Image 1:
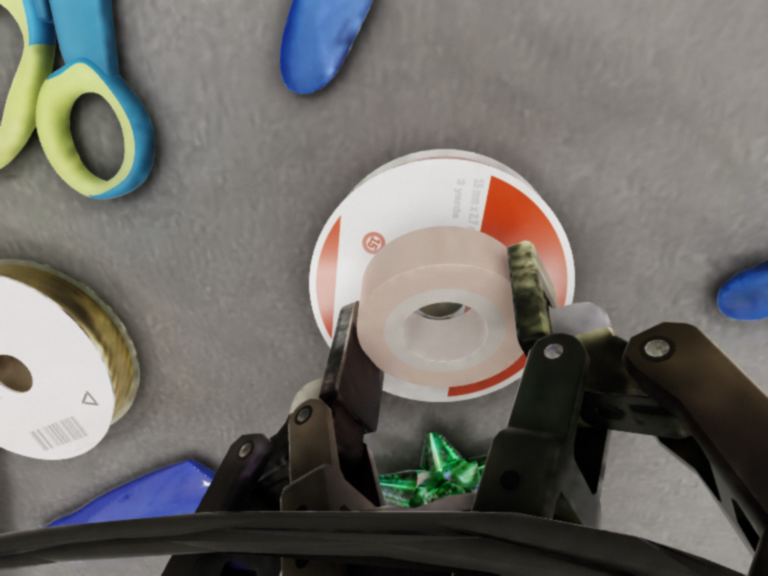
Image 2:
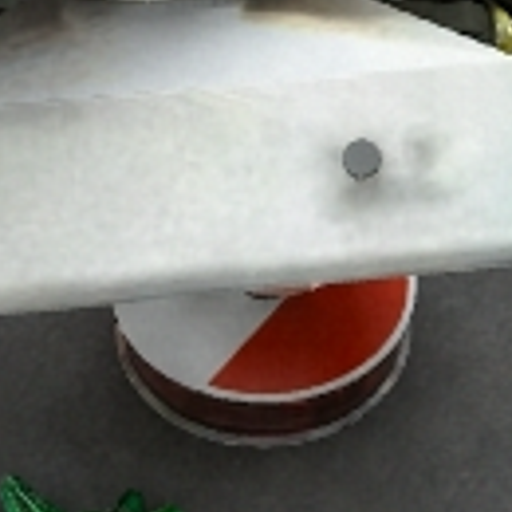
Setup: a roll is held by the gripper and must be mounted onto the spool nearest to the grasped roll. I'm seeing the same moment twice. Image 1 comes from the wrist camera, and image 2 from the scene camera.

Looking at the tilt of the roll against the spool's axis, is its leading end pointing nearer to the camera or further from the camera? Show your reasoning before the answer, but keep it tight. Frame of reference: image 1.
Leading end at [440, 291]
10 mm back along its center line: [442, 312]
If it were straight, that would be at [441, 304]
The difference has a component of 8.9 px further from the camera
At about 2.86 px/mm, that's 8.9 / 2.86 = 3.1 mm
Its tail end leans asin(3.1 / 10) = 18° that way, so its leading end points nearer to the camera
Answer: nearer
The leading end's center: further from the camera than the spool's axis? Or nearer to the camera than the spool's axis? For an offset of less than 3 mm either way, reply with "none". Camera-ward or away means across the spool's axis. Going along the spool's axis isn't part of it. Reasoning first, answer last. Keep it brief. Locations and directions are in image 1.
Image 1: leading end at [440, 291], spool at [438, 293]
Image 2: leading end at [281, 220], spool at [265, 274]
Let g be the gap along the axis, d the offset away from image 1's camera, and s the offset to the right in image 1
s ≈ 0.9 mm
In image 1 it looks -0.7 mm out along the axis: 0.4 g + 0.91 d - 0.01 s = -0.7
In image 2 it looks 17.7 mm out along the axis: 0.63 g - 0.72 d - 0.28 s = 17.7
Solving: g = 18.4 mm, d = -8.8 mm
Answer: nearer
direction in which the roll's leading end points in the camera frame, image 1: [0.04, -0.66, 0.75]
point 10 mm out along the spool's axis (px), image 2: [266, 255]
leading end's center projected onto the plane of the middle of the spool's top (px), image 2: [278, 256]
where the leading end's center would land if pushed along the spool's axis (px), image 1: [439, 271]
